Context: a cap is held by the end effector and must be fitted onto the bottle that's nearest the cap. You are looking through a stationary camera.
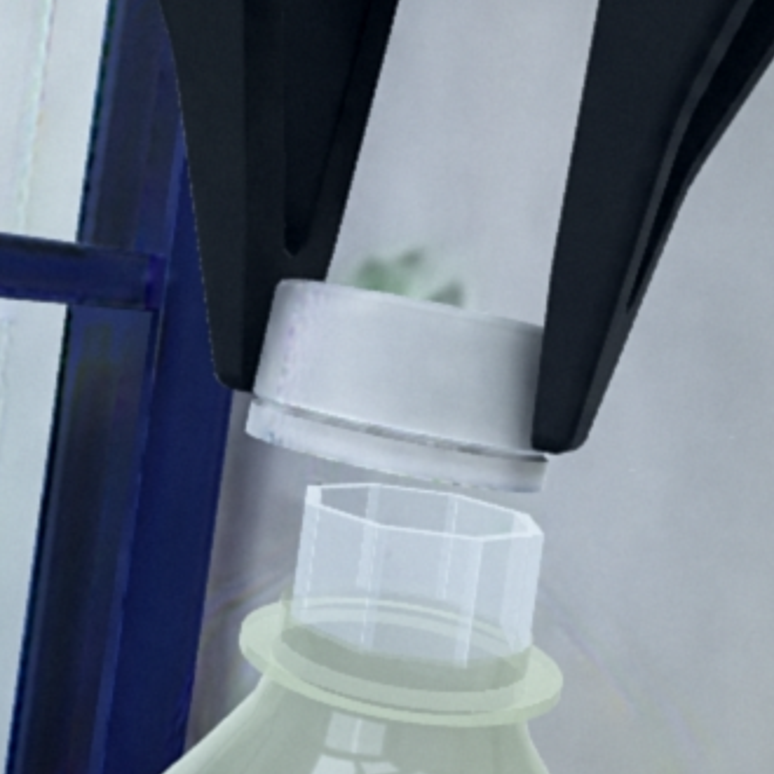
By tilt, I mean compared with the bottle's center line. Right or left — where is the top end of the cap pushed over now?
It is pushed over to the right.
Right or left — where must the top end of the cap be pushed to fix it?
It must be pushed to the left.
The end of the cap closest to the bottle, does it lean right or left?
It leans left.
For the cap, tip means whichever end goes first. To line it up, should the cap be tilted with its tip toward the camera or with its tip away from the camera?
Tilt it 3° with its tip away from the camera.
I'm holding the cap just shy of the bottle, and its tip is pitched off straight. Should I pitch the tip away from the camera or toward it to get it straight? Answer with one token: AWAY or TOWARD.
AWAY
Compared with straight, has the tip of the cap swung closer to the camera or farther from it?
closer
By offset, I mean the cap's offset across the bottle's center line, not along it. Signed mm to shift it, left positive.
-3 mm
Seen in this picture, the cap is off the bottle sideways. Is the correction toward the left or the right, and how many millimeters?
Toward the right, 3 mm
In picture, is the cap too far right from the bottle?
No
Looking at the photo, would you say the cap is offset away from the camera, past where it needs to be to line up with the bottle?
Yes
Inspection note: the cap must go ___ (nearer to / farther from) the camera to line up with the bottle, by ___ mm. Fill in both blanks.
Nearer to, 4 mm
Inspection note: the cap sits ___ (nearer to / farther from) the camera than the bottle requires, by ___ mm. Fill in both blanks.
Farther from, 4 mm
